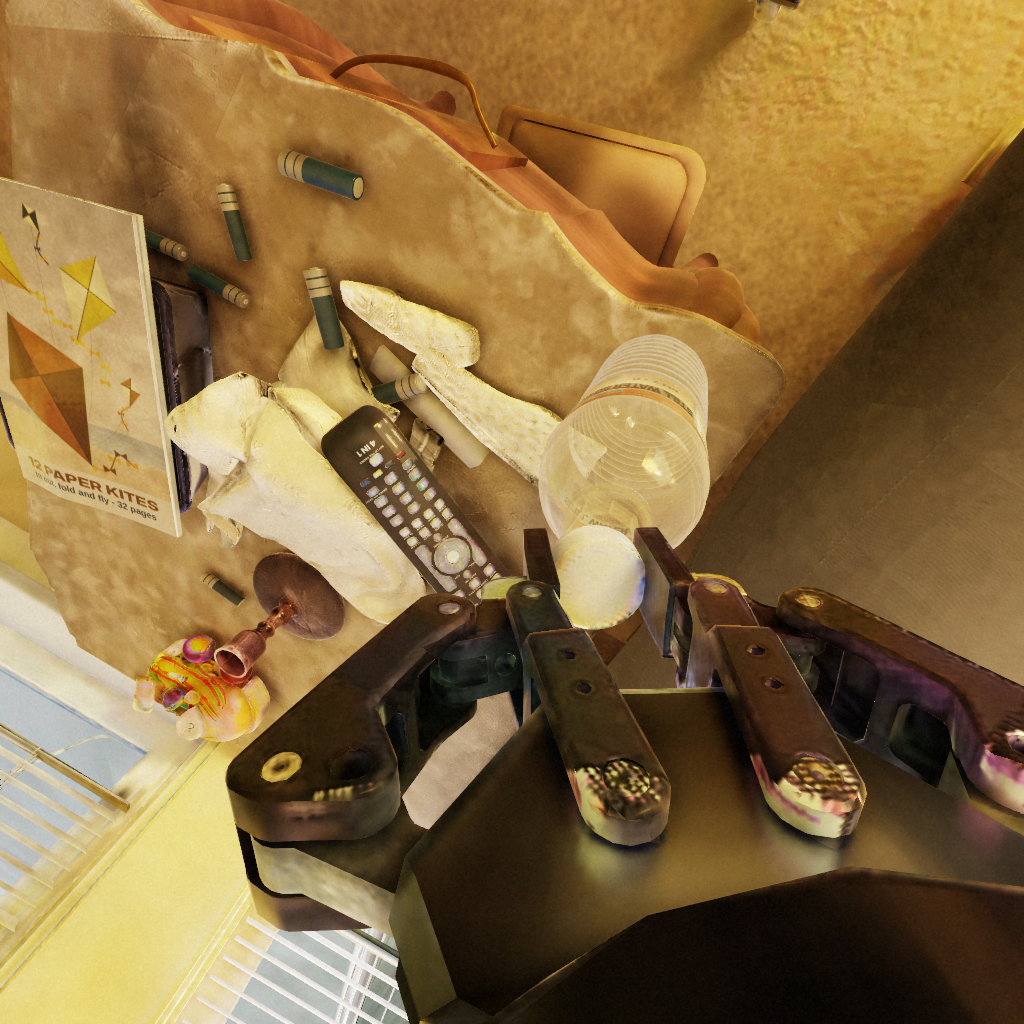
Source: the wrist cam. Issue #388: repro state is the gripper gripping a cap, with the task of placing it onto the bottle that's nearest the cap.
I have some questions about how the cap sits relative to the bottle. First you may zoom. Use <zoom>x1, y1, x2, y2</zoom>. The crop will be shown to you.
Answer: <zoom>520, 480, 680, 640</zoom>
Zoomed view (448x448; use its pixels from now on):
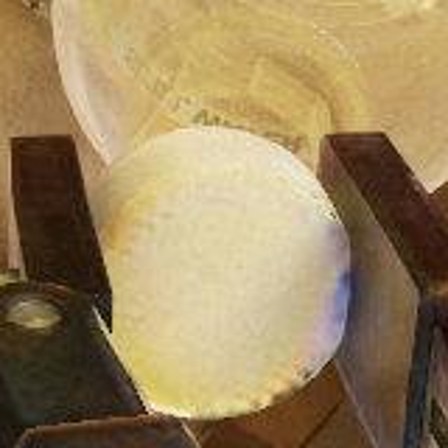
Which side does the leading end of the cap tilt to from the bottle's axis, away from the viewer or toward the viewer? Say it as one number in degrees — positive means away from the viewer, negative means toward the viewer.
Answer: 13
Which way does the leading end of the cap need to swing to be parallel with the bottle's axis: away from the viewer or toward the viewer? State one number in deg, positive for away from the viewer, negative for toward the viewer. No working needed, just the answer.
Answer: -13
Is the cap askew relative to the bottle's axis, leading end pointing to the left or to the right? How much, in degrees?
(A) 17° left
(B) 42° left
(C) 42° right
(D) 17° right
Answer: A
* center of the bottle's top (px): (228,172)
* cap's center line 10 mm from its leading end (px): (217,296)
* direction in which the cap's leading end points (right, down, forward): [-0.04, -0.34, 0.94]
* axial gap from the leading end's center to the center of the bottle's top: 17 mm
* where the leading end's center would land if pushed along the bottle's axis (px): (226,173)
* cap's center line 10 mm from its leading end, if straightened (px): (182,307)
